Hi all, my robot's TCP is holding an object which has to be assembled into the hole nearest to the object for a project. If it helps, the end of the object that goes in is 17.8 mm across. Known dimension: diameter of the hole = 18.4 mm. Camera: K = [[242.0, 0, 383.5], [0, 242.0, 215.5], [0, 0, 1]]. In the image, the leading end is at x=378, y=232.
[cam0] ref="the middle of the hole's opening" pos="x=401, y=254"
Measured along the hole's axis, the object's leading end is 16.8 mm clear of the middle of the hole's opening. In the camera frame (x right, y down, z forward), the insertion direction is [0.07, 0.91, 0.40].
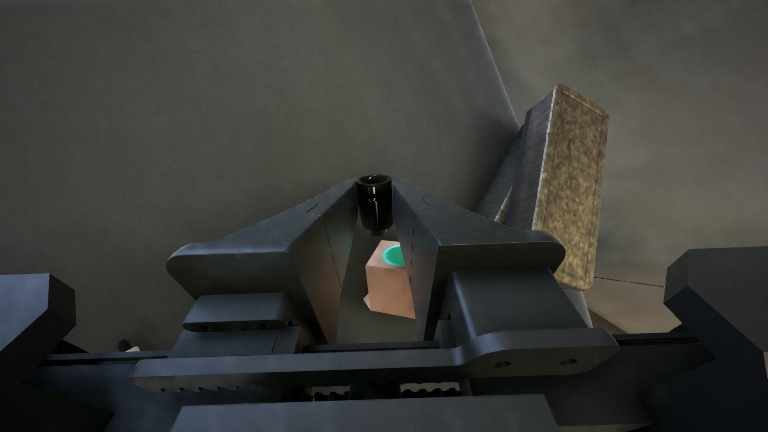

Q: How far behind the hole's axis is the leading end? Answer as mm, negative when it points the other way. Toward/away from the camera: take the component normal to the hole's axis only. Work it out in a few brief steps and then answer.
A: Leading end at x=378, y=232, hole at x=401, y=254
Gap along the axis ≈ 16.8 mm
Pushed straight in, it lands at x=380, y=258
Its miss has a component of 2.6 px toward the viewer
Scale that way ≈ 0.98 px/mm
Offset = 2.6 / 0.98 = 2.7 mm
Answer: -2.7
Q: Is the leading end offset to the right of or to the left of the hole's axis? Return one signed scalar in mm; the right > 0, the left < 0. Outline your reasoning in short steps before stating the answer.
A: Leading end at x=378, y=232, hole at x=401, y=254
Gap along the axis ≈ 16.8 mm
Pushed straight in, it lands at x=380, y=258
Its miss has a component of 21.5 px to the left
Scale that way ≈ 1.76 px/mm
Offset = 21.5 / 1.76 = 12.2 mm
Answer: -12.2
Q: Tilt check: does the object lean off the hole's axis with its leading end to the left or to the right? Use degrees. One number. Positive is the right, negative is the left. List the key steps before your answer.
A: Leading end at x=378, y=232
20 mm back along its center line: x=375, y=197
If it were straight, that would be at x=375, y=197
The difference has a component of 0.3 px to the right
At about 1.99 px/mm, that's 0.3 / 1.99 = 0.2 mm
Its rear end leans asin(0.2 / 20) = 1° that way, so its leading end points to the left
Answer: -1
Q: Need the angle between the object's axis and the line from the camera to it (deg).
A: 61°
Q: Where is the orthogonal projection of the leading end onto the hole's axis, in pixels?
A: x=400, y=228
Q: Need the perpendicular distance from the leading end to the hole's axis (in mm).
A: 12.5 mm
